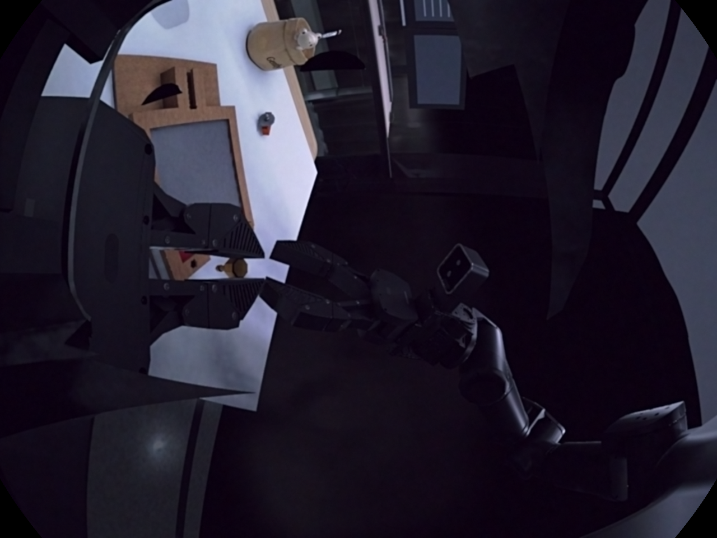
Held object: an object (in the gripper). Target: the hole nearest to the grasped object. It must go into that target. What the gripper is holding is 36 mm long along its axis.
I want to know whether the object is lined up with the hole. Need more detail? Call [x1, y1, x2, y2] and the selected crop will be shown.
[170, 210, 270, 310]
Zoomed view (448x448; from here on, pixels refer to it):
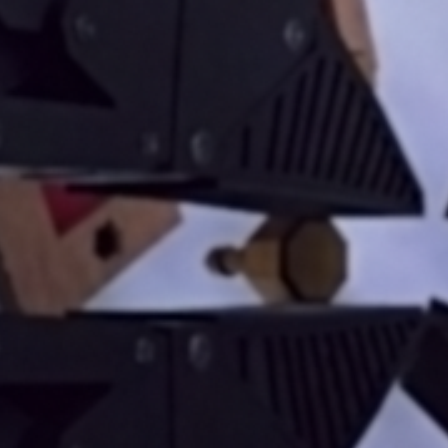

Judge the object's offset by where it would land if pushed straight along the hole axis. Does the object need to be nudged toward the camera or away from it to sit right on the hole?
Away from it

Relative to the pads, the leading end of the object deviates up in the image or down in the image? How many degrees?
0°

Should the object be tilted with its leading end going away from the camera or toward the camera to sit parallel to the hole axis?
toward

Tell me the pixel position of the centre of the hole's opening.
[108, 243]

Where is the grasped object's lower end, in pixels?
[208, 261]

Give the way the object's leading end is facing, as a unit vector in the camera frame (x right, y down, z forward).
[-0.86, 0.00, 0.50]

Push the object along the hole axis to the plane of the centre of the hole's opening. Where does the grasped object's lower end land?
[99, 257]
